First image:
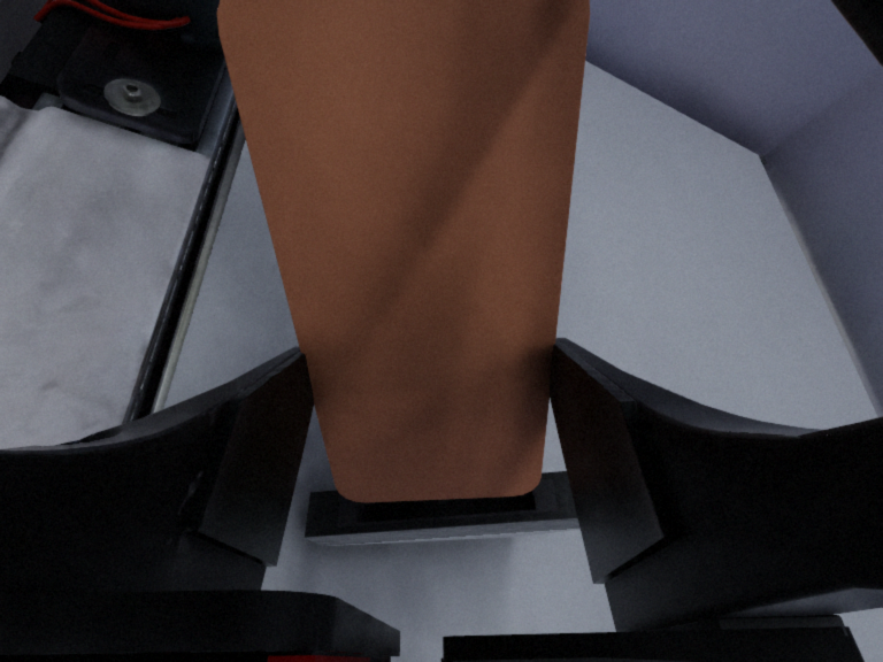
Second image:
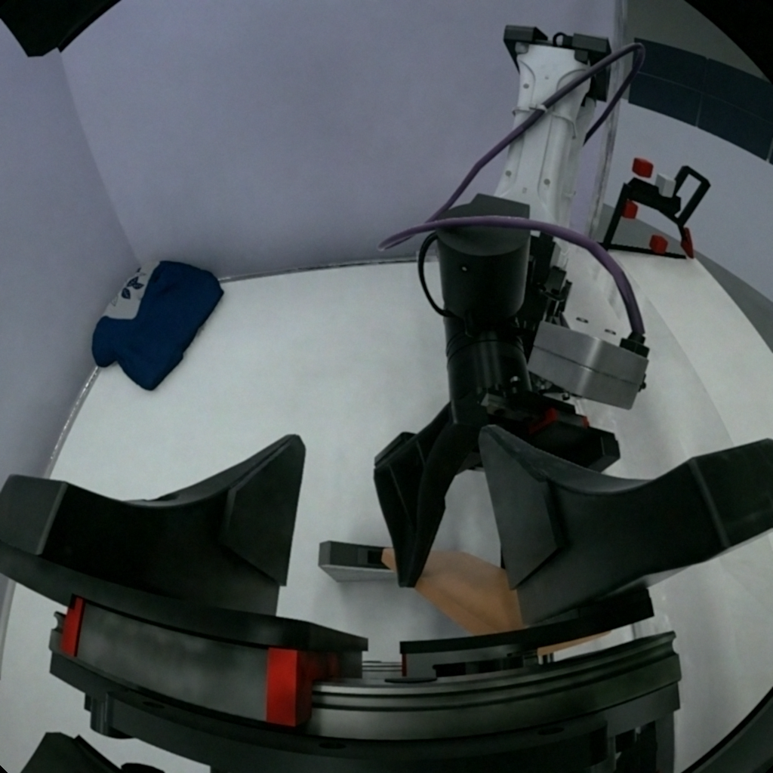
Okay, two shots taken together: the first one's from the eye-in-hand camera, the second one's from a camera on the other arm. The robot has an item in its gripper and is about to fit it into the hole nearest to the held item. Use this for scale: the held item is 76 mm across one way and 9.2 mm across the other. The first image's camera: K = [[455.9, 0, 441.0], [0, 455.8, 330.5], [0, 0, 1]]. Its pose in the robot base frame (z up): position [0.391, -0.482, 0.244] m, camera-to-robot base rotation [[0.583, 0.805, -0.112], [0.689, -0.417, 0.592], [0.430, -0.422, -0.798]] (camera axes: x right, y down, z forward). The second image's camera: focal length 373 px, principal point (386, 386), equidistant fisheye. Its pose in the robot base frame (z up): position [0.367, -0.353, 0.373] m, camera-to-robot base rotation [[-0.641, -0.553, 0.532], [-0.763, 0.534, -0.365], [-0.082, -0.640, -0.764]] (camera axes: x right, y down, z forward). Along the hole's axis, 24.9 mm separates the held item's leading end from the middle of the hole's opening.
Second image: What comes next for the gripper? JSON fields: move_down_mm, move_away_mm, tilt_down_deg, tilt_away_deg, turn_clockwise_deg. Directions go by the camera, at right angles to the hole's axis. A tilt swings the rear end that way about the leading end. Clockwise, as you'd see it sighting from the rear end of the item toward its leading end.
{"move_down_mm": 1.8, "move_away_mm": 1.9, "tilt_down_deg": -21, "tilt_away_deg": 12, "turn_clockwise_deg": 1}
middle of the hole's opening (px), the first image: (443, 503)
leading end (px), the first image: (439, 490)
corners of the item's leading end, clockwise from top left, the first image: (356, 484), (522, 477), (526, 496), (352, 503)
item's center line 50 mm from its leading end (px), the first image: (431, 390)
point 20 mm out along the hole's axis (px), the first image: (435, 490)
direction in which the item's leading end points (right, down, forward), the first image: [0.05, 0.84, 0.53]
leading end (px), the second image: (423, 555)
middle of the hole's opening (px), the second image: (408, 559)
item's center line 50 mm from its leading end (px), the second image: (455, 574)
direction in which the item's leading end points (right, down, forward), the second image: [-0.35, 0.13, 0.93]
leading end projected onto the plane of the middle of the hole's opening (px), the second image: (406, 558)
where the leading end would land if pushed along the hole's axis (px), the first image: (448, 506)

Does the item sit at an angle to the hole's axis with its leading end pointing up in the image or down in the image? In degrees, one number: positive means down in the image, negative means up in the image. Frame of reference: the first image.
23

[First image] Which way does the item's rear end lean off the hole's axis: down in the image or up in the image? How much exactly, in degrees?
up, 23°
